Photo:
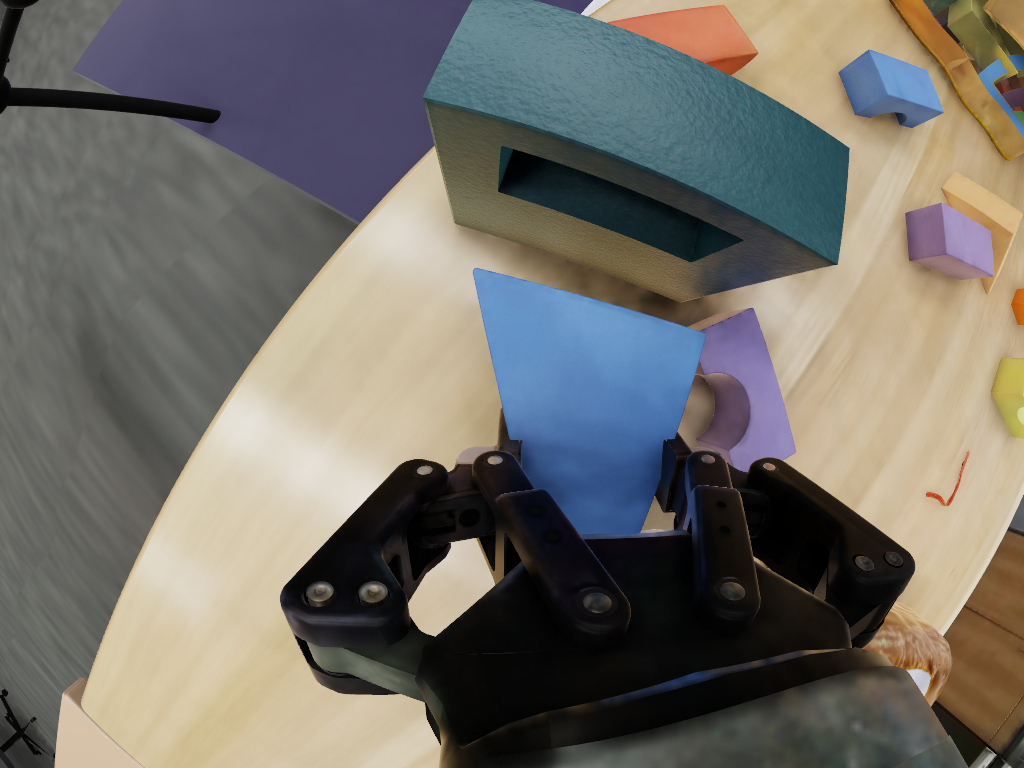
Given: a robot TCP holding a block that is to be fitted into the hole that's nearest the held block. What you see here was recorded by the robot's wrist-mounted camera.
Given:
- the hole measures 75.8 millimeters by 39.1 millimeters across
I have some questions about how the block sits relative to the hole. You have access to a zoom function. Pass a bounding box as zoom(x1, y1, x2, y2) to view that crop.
zoom(380, 110, 900, 630)
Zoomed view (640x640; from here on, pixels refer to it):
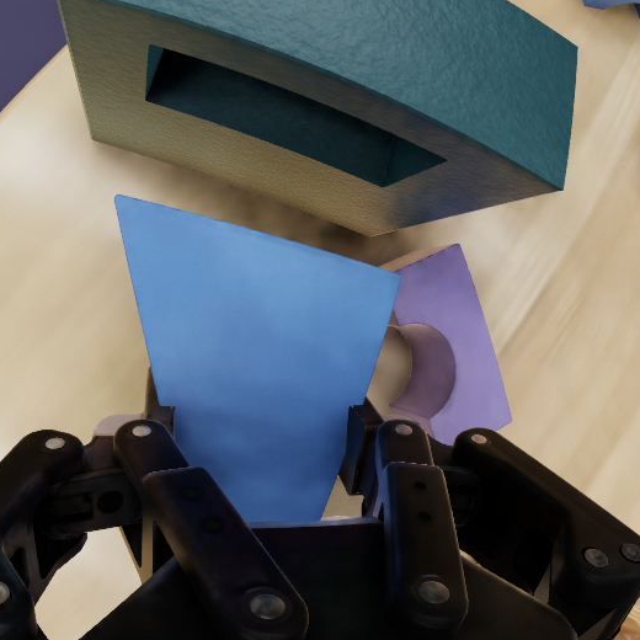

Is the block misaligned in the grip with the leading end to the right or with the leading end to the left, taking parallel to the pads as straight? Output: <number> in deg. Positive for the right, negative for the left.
13.3

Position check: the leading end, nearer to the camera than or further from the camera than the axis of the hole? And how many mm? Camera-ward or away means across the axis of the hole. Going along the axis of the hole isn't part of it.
further, 10.4 mm

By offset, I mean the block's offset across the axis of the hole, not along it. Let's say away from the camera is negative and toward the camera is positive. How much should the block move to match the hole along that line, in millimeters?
+10.4 mm

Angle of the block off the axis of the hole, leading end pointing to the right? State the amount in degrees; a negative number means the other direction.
-2.3

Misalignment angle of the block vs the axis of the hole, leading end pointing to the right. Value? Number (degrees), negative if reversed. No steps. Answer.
-2.3

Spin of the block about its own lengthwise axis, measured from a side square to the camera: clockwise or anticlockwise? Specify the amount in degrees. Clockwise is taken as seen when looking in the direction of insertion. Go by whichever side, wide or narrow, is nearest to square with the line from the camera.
clockwise, 10.0°

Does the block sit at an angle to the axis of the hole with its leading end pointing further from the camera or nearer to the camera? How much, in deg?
nearer, 7.8°
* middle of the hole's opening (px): [286, 122]
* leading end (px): [253, 232]
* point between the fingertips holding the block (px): [243, 391]
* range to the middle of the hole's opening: 15.1 cm
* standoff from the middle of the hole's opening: 28.9 mm
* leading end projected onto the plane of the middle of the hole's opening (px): [282, 135]
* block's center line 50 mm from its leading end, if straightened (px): [196, 410]
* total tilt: 8.1°
